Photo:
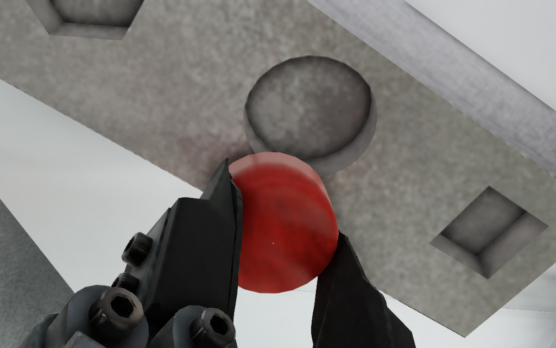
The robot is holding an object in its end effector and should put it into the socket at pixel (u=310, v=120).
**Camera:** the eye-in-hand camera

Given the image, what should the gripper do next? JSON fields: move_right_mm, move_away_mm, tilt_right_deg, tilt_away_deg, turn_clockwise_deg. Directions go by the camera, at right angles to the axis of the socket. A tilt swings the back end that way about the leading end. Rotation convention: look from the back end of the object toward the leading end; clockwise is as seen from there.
{"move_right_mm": 11.2, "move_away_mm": -21.3, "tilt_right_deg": -5, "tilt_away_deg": 6, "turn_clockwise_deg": 0}
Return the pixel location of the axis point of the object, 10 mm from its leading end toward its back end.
(270, 227)
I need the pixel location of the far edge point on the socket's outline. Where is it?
(310, 178)
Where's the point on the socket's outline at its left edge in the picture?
(242, 122)
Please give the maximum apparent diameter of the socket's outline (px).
135
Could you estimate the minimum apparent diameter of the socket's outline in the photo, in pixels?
122
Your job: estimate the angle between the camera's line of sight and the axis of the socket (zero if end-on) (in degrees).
25
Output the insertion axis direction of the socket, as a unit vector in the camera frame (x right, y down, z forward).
[0.00, -0.51, 0.86]
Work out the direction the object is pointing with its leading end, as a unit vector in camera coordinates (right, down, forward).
[-0.08, -0.41, 0.91]
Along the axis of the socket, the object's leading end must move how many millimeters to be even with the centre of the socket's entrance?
6.3 mm
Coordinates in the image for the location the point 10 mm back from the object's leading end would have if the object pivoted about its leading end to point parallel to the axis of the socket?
(267, 230)
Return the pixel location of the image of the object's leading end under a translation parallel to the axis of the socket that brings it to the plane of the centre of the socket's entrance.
(268, 194)
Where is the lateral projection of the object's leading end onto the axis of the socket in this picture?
(311, 131)
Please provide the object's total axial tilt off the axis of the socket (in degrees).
8
